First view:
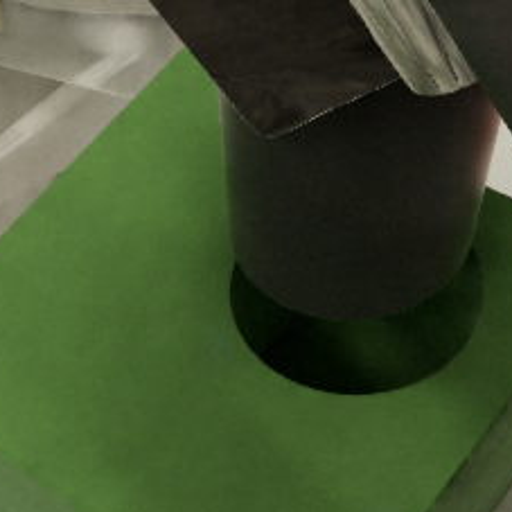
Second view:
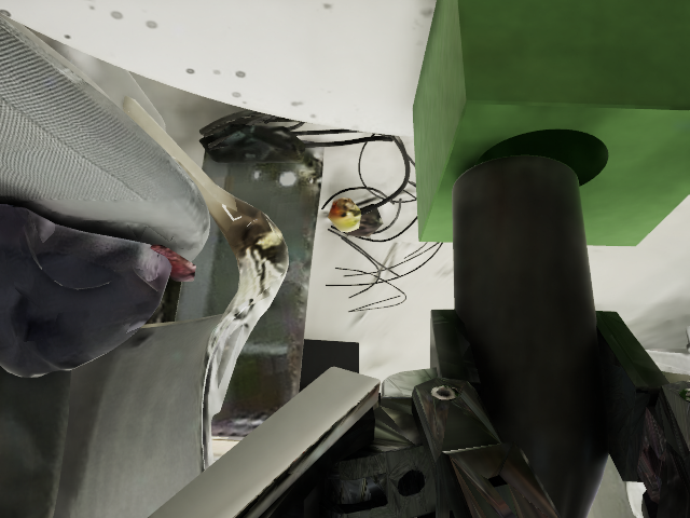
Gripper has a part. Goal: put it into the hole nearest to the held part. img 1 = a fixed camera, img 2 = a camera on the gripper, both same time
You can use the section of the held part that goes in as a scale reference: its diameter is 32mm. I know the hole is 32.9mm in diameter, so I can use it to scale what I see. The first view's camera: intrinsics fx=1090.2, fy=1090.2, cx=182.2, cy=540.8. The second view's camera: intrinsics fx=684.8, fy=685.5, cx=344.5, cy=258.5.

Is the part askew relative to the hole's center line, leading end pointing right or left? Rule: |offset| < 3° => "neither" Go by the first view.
neither
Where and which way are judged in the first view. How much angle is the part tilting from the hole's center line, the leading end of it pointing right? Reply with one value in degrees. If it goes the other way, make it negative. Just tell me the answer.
-1
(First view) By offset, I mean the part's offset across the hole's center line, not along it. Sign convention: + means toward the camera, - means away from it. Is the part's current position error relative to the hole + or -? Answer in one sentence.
The error is -.
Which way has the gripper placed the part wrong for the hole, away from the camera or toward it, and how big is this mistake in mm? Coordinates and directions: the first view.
Away from the camera, 7 mm.
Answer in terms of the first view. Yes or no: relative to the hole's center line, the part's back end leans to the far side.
yes
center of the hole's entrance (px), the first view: (355, 287)
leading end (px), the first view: (349, 227)
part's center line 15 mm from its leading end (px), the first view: (356, 139)
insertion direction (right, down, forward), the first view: [0.10, 0.41, 0.91]
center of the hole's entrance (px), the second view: (539, 166)
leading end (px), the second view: (513, 186)
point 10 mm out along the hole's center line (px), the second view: (544, 201)
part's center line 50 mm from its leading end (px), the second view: (527, 378)
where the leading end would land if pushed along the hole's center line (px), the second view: (512, 176)
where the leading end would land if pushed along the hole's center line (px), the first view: (348, 242)
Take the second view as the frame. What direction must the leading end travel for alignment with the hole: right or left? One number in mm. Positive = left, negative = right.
-7
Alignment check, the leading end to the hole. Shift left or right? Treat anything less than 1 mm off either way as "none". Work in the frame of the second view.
right
